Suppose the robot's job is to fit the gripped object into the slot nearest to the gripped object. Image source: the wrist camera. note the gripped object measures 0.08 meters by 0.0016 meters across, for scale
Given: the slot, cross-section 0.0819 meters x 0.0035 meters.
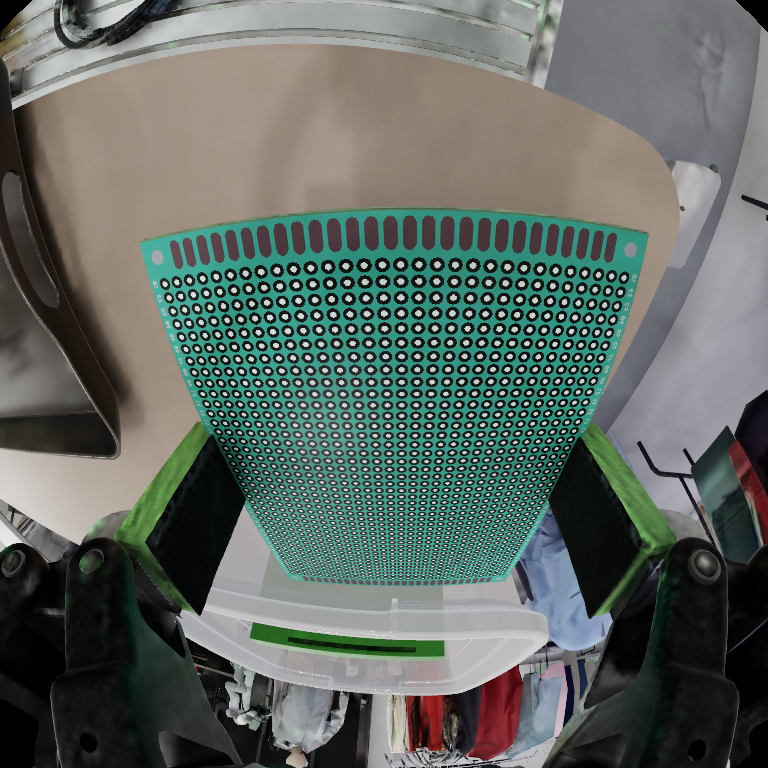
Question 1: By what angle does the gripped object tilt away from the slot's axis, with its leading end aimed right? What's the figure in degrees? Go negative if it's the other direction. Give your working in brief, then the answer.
Leading end at [397, 584]
50 mm back along its center line: [396, 514]
If it were straight, that would be at [399, 513]
The difference has a component of 3.0 px left
At about 3.99 px/mm, that's 3.0 / 3.99 = 0.8 mm
Its rear end leans asin(0.8 / 50) = 1° that way, so its leading end points right
=> 1

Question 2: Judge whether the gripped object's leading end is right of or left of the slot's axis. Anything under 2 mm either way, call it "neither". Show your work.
Leading end at [397, 584], slot at [350, 646]
Gap along the axis ≈ 113.7 mm
Pushed straight in, it lands at [394, 644]
Its miss has a component of 44.2 px right
Scale that way ≈ 1.59 px/mm
Offset = 44.2 / 1.59 = 27.8 mm
=> Right

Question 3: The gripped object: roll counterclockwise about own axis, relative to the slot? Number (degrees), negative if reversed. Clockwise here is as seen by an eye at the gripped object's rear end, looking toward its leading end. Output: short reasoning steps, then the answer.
Across its leading end, its midline runs from [290, 578] to [504, 579]
Matched to the slot, that would run from [290, 576] to [504, 581]
So it's rolled about 1° counterclockwise
=> 1
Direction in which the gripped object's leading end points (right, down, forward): [0.03, 0.80, 0.60]
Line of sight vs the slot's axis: 12°
